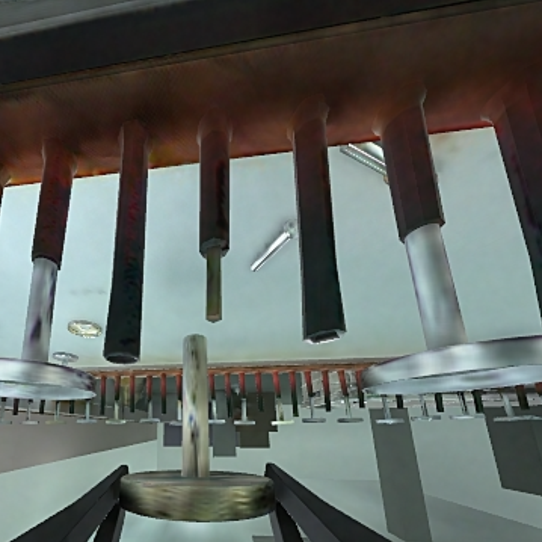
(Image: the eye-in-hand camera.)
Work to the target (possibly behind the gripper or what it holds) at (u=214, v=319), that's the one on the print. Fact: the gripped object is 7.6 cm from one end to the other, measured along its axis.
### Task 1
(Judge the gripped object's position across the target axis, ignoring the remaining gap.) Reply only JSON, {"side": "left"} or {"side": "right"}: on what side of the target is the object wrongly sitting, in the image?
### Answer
{"side": "left"}
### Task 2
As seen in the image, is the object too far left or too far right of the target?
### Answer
Too far left
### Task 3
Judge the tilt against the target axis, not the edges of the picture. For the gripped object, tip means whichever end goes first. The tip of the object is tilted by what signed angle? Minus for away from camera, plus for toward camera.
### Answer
-5°
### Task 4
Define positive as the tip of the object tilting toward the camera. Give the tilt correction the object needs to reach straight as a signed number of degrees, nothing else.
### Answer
5
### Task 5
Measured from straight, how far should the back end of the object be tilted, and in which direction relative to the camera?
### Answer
5°, away from the camera
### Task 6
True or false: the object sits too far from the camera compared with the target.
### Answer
True
